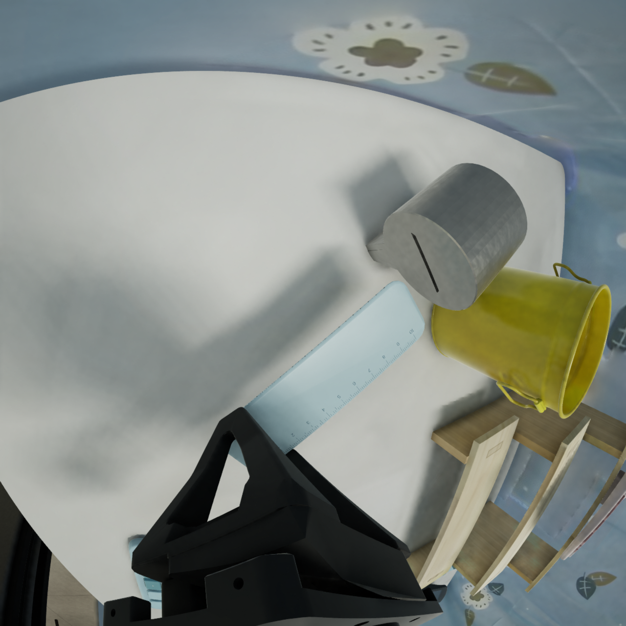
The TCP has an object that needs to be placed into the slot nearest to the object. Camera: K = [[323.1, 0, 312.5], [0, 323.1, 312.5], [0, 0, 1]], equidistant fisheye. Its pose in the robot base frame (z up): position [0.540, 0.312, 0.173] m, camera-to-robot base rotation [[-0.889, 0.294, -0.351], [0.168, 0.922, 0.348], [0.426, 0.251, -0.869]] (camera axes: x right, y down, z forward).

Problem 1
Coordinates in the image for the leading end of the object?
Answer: (416, 303)
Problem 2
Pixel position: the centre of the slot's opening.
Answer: (426, 264)
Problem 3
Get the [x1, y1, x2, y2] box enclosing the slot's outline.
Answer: [412, 233, 438, 292]
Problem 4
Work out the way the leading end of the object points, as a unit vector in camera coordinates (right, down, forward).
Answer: [0.76, -0.64, 0.11]
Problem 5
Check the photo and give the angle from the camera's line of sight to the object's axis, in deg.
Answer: 69
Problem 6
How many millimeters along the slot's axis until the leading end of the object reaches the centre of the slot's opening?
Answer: 17.9 mm
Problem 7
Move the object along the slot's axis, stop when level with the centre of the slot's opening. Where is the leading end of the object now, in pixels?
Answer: (437, 282)
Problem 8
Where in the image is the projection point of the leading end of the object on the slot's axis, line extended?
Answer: (404, 285)
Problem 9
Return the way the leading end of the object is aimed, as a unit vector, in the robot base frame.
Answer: [-0.90, -0.42, 0.07]
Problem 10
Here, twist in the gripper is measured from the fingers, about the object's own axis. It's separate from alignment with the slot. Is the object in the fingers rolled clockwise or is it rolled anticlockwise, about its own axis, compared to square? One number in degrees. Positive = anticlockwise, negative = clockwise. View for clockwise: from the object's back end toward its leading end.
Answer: 2
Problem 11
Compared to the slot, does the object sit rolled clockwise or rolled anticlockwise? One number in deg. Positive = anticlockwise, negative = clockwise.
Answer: 2
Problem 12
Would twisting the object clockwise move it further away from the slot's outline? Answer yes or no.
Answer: No
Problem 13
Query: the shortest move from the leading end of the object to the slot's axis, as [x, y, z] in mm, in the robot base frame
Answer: [4.5, -10.2, -2.8]
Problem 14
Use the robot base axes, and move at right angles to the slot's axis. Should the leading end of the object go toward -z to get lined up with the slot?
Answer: yes
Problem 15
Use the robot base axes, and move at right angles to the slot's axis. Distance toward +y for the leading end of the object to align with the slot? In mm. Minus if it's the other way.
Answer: -10.2
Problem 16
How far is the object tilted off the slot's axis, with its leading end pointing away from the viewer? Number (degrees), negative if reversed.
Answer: -4
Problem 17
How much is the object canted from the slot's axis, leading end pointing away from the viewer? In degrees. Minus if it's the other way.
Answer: -4
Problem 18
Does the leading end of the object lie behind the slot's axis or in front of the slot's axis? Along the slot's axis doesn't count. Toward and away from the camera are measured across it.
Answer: behind
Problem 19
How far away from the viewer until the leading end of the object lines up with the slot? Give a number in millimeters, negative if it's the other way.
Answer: -4.6
